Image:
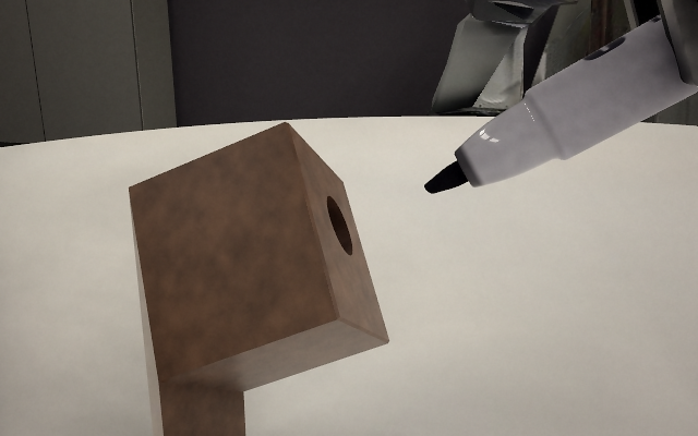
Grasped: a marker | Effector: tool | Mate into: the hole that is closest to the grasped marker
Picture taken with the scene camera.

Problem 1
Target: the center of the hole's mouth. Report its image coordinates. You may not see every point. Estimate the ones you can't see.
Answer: x=340, y=225
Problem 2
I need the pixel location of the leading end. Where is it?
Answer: x=427, y=190
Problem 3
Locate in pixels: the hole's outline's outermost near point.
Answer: x=333, y=228
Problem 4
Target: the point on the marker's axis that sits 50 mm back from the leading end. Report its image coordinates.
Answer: x=653, y=67
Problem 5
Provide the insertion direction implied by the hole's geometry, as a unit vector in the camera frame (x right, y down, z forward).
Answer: [-0.92, 0.35, 0.20]
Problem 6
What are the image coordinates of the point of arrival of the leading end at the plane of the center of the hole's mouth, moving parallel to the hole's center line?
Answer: x=339, y=223
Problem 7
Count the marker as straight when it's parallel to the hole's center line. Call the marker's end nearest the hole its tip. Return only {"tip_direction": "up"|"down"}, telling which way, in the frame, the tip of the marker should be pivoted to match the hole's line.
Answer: {"tip_direction": "up"}
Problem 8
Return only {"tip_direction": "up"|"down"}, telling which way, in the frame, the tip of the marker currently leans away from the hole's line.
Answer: {"tip_direction": "down"}
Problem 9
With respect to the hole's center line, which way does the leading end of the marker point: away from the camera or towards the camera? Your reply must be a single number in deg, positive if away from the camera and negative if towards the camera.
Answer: 1
